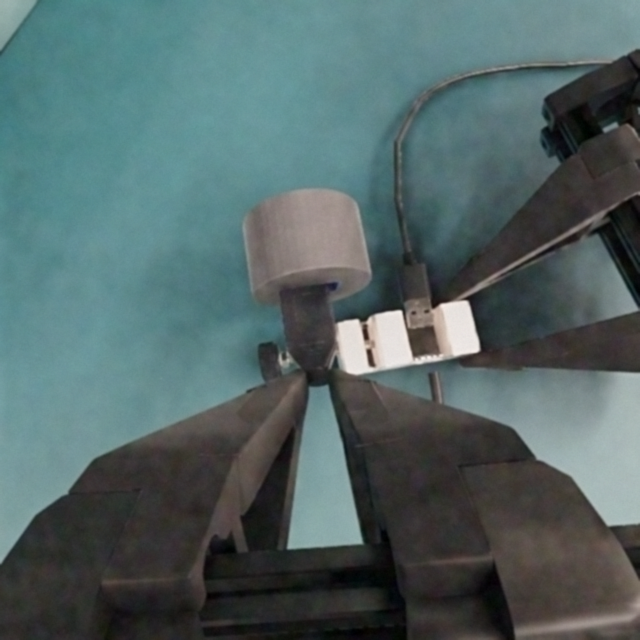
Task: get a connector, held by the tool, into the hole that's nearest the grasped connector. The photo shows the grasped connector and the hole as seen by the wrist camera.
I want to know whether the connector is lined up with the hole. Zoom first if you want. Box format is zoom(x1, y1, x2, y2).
zoom(220, 250, 380, 410)
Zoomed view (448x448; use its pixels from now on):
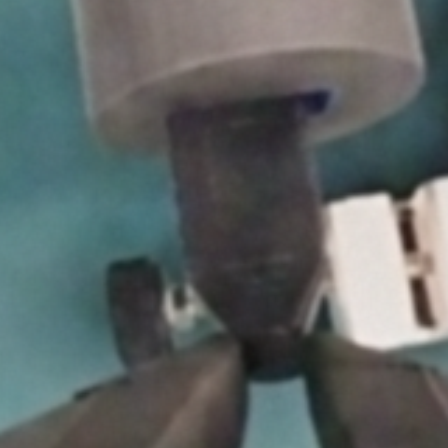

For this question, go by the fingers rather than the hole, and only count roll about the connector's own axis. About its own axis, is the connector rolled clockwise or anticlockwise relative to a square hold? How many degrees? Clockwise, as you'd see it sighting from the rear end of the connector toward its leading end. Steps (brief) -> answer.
Across its leading end, its midline runs from [165, 126] to [299, 107]
Square in the fingers, that would run from [166, 128] to [299, 105]
So it's rolled about 4° clockwise
Answer: 4° clockwise

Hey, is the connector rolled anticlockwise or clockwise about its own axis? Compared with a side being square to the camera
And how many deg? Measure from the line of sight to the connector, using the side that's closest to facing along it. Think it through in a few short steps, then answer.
Across its leading end, its midline runs from [165, 126] to [299, 107]
Square to the camera, that would run from [166, 127] to [299, 106]
So it's rolled about 2° clockwise
Answer: 2° clockwise

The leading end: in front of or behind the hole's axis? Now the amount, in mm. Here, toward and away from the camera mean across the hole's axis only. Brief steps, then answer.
Leading end at [232, 117], hole at [259, 111]
Gap along the axis ≈ 1.4 mm
Pushed straight in, it lands at [231, 106]
Its miss has a component of 9.1 px toward the viewer
Scale that way ≈ 2.31 px/mm
Offset = 9.1 / 2.31 = 3.9 mm
Answer: 3.9 mm in front

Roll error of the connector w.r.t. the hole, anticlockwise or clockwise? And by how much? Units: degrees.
2° anticlockwise

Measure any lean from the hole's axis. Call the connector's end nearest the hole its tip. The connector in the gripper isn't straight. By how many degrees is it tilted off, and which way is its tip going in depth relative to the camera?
11°, tip away from the camera

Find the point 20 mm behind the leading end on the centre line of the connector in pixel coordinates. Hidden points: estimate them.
[256, 260]

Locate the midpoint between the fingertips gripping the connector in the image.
[272, 360]

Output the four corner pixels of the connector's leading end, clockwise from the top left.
[162, 109], [299, 89], [298, 124], [169, 143]

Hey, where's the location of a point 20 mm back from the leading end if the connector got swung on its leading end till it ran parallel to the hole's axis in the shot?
[257, 268]
